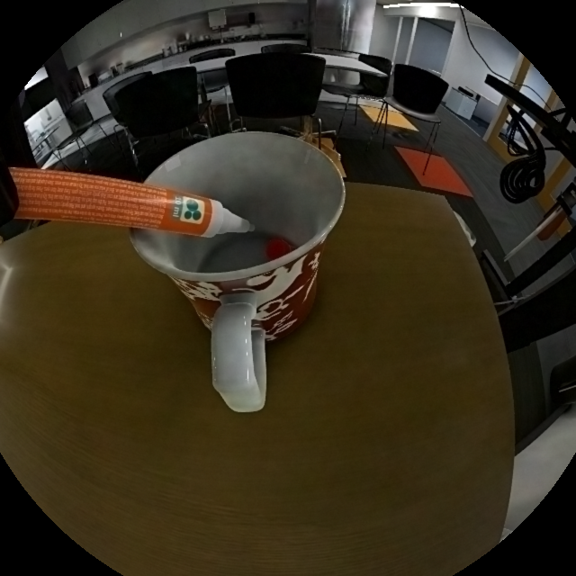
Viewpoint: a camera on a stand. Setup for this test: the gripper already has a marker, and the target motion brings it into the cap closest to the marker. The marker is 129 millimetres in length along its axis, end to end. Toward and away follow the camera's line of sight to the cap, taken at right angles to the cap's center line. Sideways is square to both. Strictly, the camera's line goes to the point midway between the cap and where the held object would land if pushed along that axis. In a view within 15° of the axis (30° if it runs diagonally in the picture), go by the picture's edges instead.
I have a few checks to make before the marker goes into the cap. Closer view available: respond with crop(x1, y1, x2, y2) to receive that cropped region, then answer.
crop(210, 180, 330, 300)
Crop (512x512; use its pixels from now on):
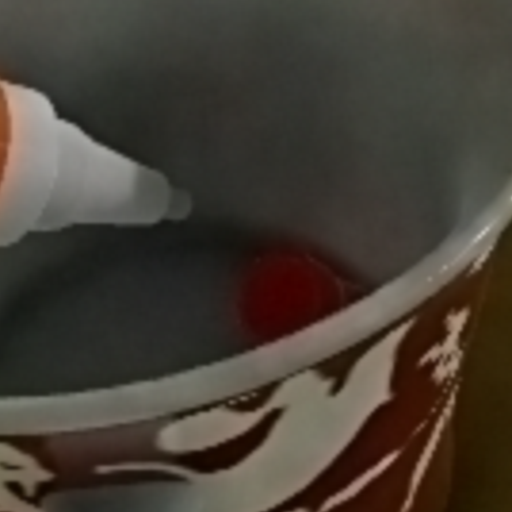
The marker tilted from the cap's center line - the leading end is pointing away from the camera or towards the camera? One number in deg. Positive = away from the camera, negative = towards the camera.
-4
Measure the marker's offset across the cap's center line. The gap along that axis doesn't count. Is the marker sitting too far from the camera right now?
No
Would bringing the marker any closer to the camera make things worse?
Yes
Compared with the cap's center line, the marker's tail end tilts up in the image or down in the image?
down
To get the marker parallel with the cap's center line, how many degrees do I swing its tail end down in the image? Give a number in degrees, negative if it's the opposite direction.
-5
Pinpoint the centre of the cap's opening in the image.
[279, 299]
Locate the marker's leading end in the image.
[185, 206]
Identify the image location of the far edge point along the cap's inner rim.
[248, 287]
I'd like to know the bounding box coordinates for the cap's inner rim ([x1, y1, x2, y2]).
[245, 257, 314, 342]
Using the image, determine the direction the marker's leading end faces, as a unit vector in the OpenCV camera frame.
[0.62, -0.01, 0.78]
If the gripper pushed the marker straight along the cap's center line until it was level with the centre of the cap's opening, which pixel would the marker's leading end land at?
[321, 260]
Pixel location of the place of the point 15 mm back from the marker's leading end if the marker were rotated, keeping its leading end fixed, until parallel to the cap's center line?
[94, 172]
